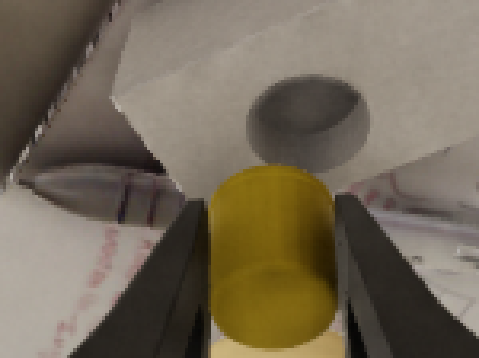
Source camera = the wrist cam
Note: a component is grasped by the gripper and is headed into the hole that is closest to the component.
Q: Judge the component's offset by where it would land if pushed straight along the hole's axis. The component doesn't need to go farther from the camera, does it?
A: No, it doesn't.
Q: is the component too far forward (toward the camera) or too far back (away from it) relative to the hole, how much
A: too far back, 7 mm
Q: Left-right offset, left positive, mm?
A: 8 mm
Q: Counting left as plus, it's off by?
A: 8 mm
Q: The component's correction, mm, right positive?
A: 8 mm
